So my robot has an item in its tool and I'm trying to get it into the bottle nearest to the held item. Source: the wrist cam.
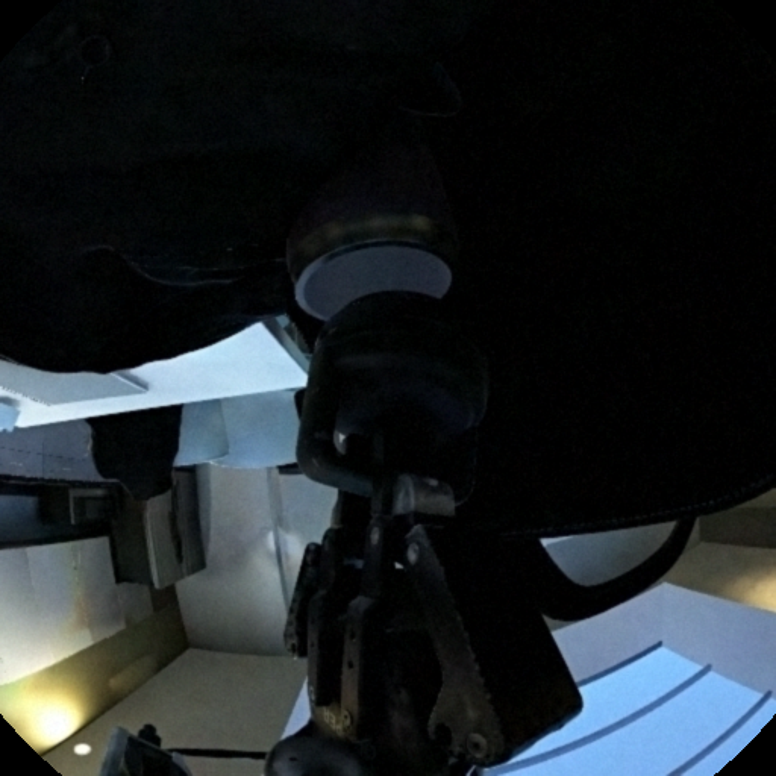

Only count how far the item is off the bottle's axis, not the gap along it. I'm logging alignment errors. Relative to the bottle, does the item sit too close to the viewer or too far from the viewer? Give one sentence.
It sits too far from the viewer.

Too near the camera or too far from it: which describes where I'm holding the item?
Too far from it.

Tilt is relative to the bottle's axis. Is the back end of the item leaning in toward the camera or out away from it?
toward

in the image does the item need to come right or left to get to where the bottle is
left

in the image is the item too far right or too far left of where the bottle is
too far right

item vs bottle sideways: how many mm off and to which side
7 mm, right

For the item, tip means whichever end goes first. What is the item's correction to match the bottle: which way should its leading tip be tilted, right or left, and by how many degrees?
Left, 11.4 degrees

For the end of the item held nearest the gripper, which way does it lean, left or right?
left
